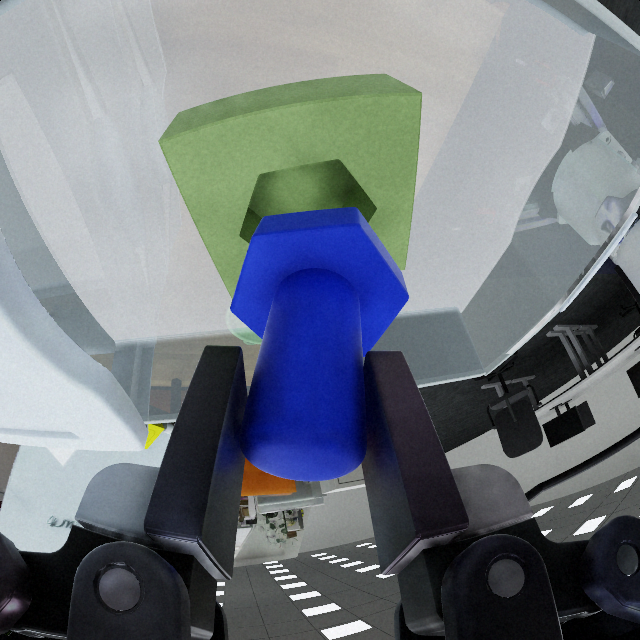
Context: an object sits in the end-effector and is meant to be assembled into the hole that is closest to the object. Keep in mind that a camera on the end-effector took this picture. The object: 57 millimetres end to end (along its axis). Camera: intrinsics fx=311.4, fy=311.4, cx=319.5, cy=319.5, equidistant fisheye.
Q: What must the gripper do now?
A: Tilt the object's rear end 10° right and 16° farther from the camera, pivoting on its leading end. Move the object 2.9 mm farther from the camera. Then slide it straight in.
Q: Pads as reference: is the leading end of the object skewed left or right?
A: Right
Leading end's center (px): (318, 278)
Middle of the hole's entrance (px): (308, 220)
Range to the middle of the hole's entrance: 11.9 cm
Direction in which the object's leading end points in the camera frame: [0.05, -0.65, 0.76]
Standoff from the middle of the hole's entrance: 32.9 mm
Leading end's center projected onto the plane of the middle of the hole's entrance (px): (303, 215)
